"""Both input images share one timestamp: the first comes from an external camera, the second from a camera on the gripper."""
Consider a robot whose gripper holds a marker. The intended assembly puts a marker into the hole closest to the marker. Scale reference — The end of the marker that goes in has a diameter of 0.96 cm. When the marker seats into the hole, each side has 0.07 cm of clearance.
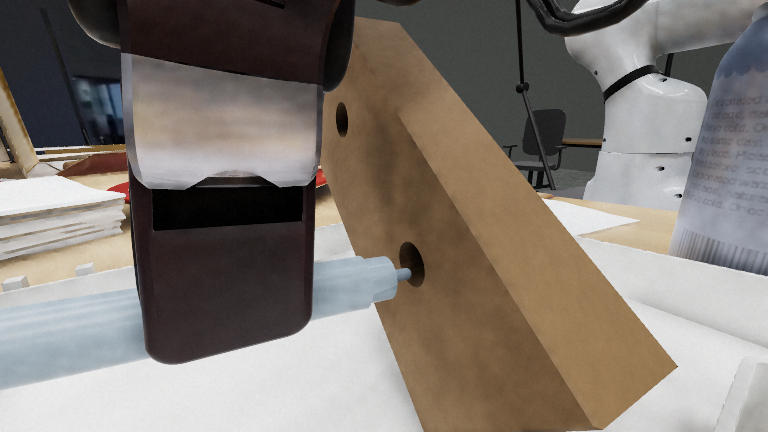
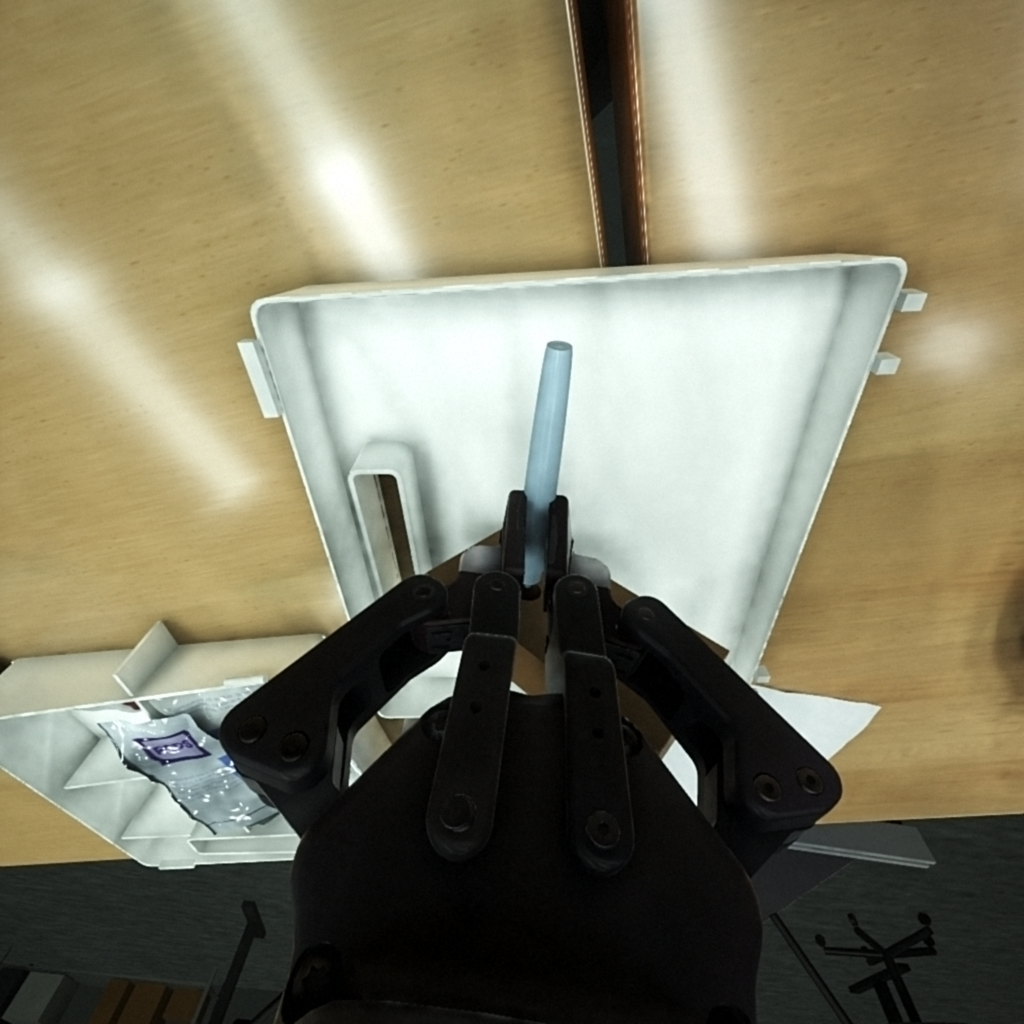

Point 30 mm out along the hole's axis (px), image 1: (279, 300)
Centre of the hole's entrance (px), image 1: (411, 264)
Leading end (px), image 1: (410, 273)
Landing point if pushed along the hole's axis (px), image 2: (527, 587)
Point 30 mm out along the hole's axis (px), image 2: (536, 530)
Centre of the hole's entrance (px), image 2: (527, 590)
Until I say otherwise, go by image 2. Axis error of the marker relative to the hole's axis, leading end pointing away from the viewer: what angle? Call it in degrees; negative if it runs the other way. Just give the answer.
+6
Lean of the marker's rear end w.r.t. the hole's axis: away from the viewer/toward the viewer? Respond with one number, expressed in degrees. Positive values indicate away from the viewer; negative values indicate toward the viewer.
-6
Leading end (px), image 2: (527, 586)
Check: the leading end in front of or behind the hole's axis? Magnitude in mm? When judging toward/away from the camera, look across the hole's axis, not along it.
Behind, 2.1 mm
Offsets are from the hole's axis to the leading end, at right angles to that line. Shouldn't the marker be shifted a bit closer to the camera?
Yes
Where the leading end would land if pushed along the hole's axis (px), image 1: (411, 272)
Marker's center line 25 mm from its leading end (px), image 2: (533, 542)
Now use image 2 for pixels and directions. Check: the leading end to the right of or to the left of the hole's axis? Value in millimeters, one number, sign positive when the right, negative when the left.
-0.3
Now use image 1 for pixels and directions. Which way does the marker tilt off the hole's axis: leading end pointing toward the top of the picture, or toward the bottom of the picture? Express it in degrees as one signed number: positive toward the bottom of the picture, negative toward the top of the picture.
+5
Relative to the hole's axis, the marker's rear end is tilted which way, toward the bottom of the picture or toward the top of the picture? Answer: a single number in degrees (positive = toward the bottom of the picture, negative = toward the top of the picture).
-5
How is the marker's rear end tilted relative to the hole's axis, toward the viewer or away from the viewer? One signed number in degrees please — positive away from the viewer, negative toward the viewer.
-4
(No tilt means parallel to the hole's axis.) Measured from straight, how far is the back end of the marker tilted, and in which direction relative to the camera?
4°, toward the camera
